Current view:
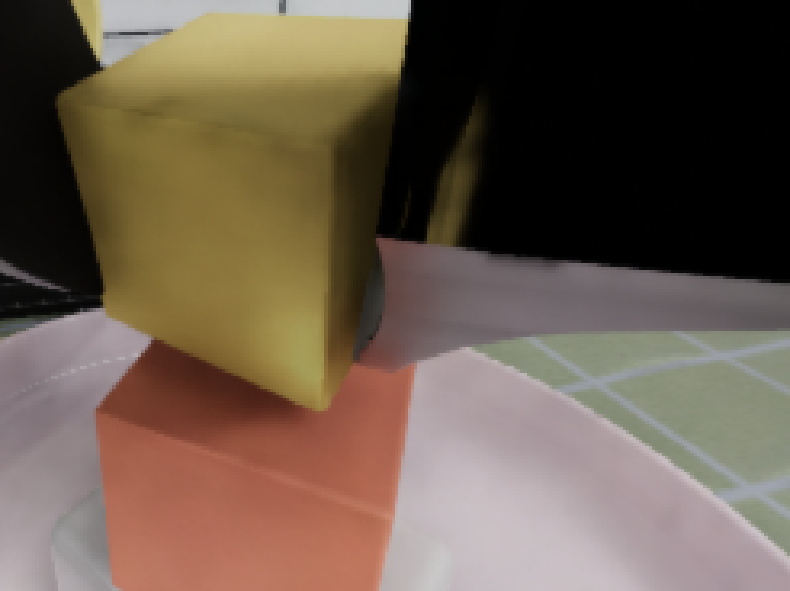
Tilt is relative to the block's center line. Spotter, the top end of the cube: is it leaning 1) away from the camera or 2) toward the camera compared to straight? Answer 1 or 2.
2

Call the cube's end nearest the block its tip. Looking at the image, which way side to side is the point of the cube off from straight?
Right

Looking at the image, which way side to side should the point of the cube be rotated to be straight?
Left

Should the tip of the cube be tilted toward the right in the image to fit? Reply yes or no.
no

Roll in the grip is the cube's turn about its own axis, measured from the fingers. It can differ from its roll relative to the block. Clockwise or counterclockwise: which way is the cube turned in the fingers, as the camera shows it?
clockwise

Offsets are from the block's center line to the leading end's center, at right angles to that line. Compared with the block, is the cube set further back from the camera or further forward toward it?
Further back

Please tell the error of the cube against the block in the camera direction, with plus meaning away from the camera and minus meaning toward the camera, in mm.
+10.9 mm

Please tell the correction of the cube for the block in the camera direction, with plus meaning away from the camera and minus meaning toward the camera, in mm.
-10.9 mm

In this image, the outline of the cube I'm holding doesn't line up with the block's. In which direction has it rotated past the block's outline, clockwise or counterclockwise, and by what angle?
Clockwise, 11°.

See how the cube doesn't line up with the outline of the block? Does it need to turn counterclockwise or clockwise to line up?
counterclockwise

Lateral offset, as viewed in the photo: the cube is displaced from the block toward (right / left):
Left

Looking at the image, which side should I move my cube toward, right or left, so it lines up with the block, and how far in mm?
Right, 1.6 mm

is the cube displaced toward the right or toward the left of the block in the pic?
toward the left
